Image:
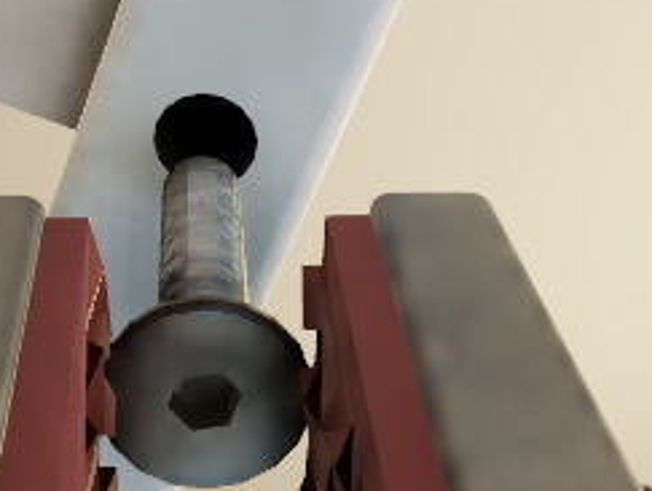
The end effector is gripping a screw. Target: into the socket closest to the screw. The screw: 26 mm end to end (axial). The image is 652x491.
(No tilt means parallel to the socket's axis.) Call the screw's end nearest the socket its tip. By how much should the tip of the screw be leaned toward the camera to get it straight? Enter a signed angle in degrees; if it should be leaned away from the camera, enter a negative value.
7°
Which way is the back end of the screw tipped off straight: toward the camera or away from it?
The back end is tipped toward the camera.
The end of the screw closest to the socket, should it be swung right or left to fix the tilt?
It should be swung right.
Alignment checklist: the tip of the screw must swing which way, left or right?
right
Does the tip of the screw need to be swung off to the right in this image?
Yes.
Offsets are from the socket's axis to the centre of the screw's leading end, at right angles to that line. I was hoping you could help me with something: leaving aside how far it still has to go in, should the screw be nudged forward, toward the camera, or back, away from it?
forward
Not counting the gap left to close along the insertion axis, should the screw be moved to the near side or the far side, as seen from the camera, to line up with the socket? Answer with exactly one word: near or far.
near
